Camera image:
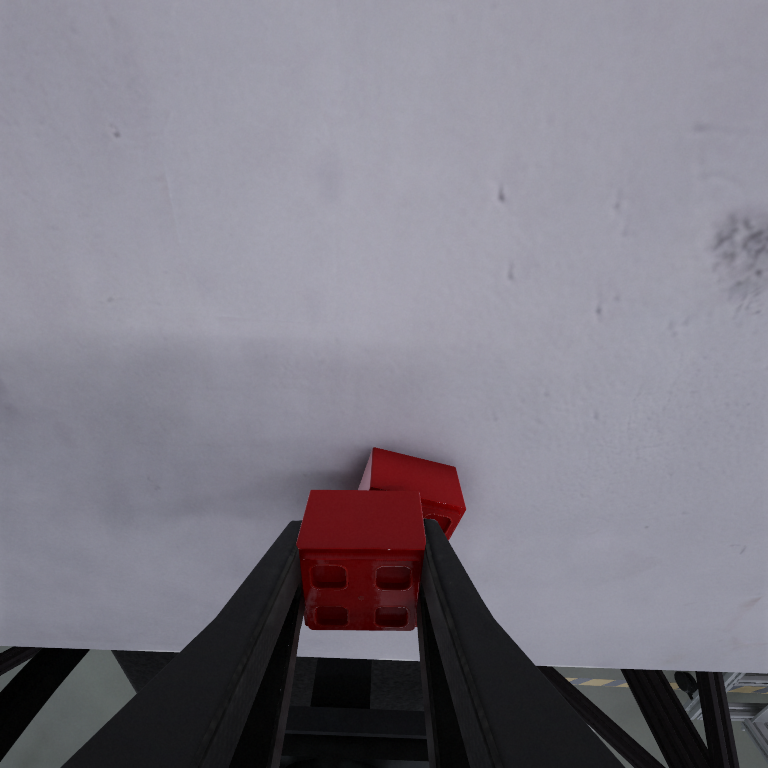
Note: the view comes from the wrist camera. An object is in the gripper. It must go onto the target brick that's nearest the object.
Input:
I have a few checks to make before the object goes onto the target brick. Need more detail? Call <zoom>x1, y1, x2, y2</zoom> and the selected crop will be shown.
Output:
<zoom>230, 330, 570, 670</zoom>
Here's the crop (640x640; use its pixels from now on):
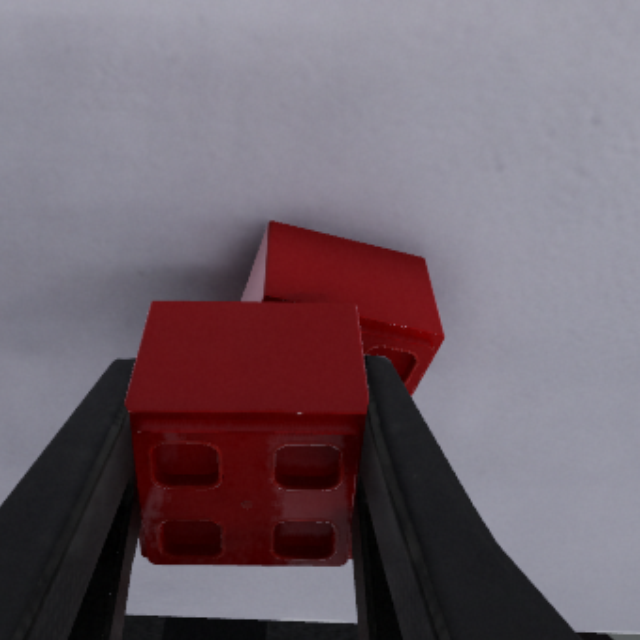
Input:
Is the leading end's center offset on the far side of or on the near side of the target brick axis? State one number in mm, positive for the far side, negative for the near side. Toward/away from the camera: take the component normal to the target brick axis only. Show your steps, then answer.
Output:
Leading end at [254, 374], target brick at [327, 388]
Gap along the axis ≈ 3.1 mm
Pushed straight on, it lands at [255, 358]
Its miss has a component of 28.6 px to the near side
Scale that way ≈ 4.16 px/mm
Offset = 28.6 / 4.16 = 6.9 mm
=> -6.9
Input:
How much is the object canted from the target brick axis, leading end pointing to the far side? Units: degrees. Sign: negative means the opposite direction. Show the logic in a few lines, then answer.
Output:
If it were straight, the object would be seen about 50° from end-on
It's seen about 49° from end-on
Its tail end leans 50 - 49 = 1° to the near side, so its leading end points to the far side
=> +1
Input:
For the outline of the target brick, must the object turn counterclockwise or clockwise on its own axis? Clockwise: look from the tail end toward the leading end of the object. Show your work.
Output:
Across its leading end, its midline runs from [157, 373] to [351, 375]
Matched to the target brick, that would run from [159, 354] to [346, 393]
So it's rolled about 15° counterclockwise
=> Clockwise
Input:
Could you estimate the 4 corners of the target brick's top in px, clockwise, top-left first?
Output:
[269, 310], [439, 349], [378, 455], [225, 424]
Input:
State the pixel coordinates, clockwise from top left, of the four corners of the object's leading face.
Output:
[150, 299], [357, 302], [345, 440], [163, 437]
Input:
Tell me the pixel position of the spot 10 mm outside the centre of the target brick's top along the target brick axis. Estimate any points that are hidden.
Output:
[330, 443]
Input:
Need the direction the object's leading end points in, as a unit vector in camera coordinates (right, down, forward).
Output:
[0.00, -0.44, 0.90]
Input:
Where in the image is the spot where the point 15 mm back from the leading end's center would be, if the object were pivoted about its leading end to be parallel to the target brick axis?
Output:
[247, 463]
